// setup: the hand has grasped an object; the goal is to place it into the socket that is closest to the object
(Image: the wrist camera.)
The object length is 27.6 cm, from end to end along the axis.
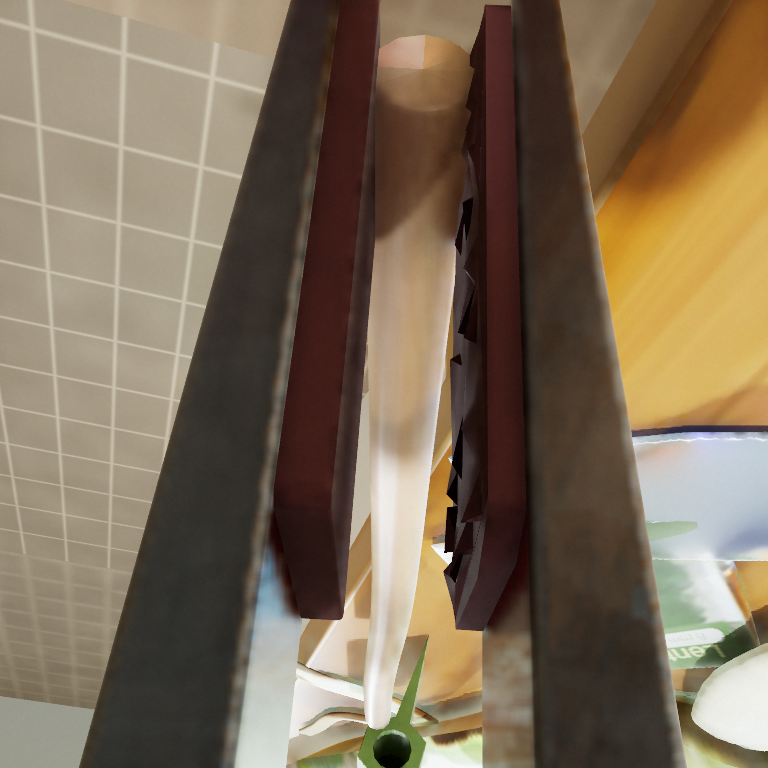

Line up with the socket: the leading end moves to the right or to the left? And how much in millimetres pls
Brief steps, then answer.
Leading end at (377, 716), socket at (392, 749)
Gap along the axis ≈ 23.0 mm
Pushed straight in, it lands at (376, 733)
Its miss has a component of 15.3 px to the left
Scale that way ≈ 2.7 px/mm
Offset = 15.3 / 2.7 = 5.7 mm
Answer: right, 5.7 mm

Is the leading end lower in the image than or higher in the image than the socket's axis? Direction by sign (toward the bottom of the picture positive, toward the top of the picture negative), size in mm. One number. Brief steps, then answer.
Leading end at (377, 716), socket at (392, 749)
Gap along the axis ≈ 23.0 mm
Pushed straight in, it lands at (376, 733)
Its miss has a component of 15.3 px toward the top of the picture
Scale that way ≈ 2.83 px/mm
Offset = 15.3 / 2.83 = 5.4 mm
Answer: -5.4

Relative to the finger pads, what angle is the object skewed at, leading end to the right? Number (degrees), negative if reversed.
-1
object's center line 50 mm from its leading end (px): (379, 685)
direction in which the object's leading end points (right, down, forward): [-0.02, 0.51, 0.86]
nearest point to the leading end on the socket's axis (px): (394, 732)
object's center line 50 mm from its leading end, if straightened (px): (380, 669)
